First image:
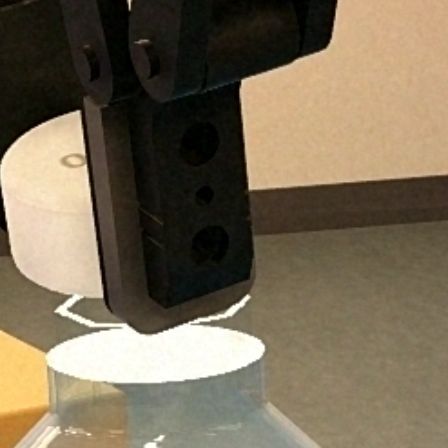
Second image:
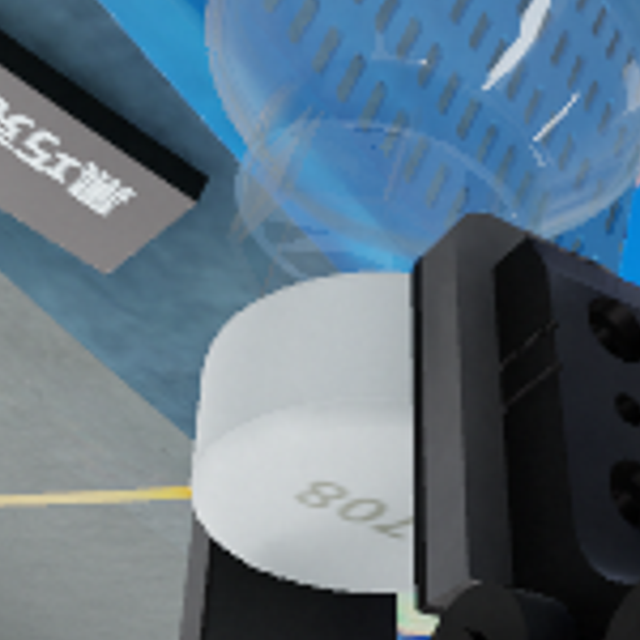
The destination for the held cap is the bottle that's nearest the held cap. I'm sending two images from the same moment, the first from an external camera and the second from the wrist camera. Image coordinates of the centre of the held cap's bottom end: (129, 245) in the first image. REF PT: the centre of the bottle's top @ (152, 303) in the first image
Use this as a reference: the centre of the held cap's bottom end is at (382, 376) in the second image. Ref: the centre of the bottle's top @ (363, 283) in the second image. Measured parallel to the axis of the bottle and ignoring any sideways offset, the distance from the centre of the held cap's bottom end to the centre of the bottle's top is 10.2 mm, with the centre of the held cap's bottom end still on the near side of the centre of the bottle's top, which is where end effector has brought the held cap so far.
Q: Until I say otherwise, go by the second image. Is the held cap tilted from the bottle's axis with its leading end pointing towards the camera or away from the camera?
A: Away
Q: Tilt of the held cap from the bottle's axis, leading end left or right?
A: Left
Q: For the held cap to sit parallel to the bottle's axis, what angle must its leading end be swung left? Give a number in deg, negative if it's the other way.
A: -13
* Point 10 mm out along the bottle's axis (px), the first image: (149, 240)
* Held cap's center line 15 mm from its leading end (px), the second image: (382, 504)
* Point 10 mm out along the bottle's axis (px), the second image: (337, 360)
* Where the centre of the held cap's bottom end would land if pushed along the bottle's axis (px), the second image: (406, 297)
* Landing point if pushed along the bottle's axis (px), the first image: (133, 310)
